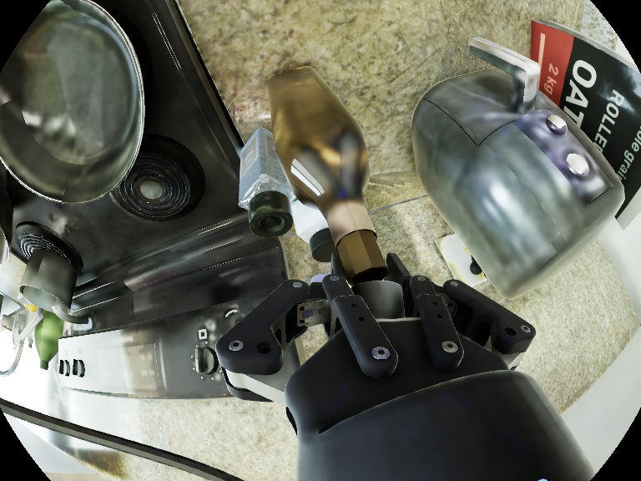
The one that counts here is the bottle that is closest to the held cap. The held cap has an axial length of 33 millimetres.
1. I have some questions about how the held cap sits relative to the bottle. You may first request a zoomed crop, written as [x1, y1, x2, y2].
[320, 270, 420, 370]
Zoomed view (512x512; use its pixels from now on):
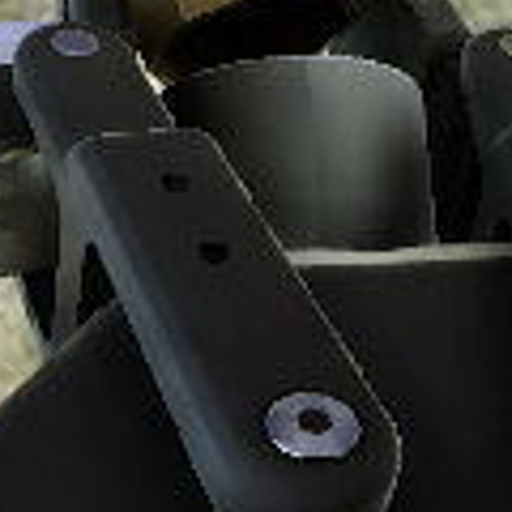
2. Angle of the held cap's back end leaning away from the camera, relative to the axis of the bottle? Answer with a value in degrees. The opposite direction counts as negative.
1
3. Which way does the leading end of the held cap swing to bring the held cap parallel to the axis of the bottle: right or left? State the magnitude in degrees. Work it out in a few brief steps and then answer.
Leading end at (281,102)
10 mm back along its center line: (287,189)
If it were straight, that would be at (310,184)
The difference has a component of 23.5 px left
At about 9.39 px/mm, that's 23.5 / 9.39 = 2.5 mm
Its back end leans asin(2.5 / 10) = 14° that way, so its leading end points right
Final answer: left, 14°
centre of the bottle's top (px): (255,42)
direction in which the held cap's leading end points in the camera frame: [0.02, -0.86, 0.52]
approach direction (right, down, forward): [-0.21, -0.79, 0.58]
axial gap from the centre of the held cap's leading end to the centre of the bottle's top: 7.8 mm
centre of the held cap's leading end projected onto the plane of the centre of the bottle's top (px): (259,41)
